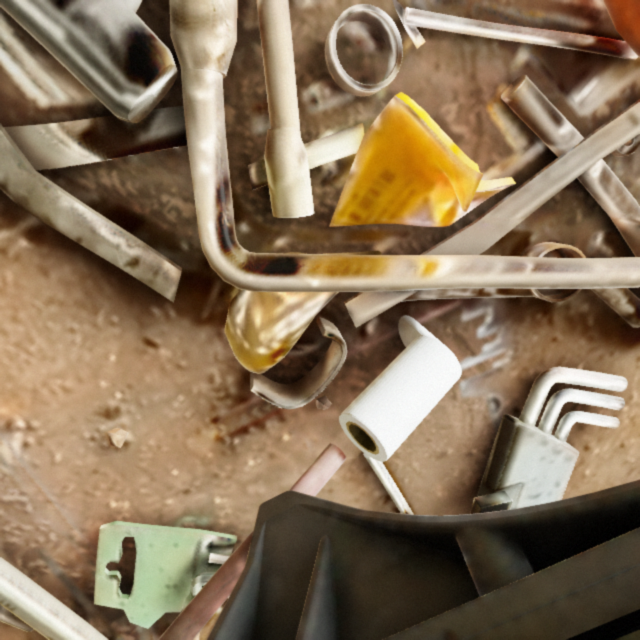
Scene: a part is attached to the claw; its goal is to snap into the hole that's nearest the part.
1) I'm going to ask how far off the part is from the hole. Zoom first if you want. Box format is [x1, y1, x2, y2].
[300, 390, 400, 490]
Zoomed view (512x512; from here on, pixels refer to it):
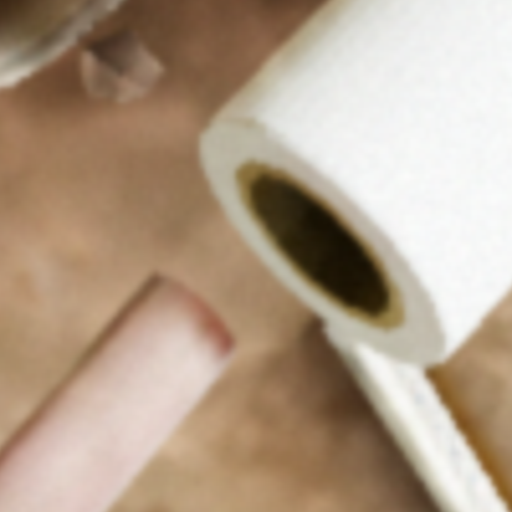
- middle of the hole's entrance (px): (319, 245)
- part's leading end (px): (191, 314)
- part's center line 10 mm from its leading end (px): (98, 424)
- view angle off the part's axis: 71 degrees
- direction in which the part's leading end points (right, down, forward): [0.64, -0.60, 0.48]

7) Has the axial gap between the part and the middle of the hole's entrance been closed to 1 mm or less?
no
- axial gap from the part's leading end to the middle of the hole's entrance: 10.1 mm
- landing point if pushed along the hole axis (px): (287, 213)

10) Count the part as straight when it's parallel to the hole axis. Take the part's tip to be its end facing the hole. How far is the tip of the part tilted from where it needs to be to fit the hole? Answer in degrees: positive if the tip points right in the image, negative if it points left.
-3°

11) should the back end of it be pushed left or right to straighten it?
left

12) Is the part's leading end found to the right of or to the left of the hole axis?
left

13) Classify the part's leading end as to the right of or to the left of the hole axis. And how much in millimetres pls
left, 3.1 mm
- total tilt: 4 degrees
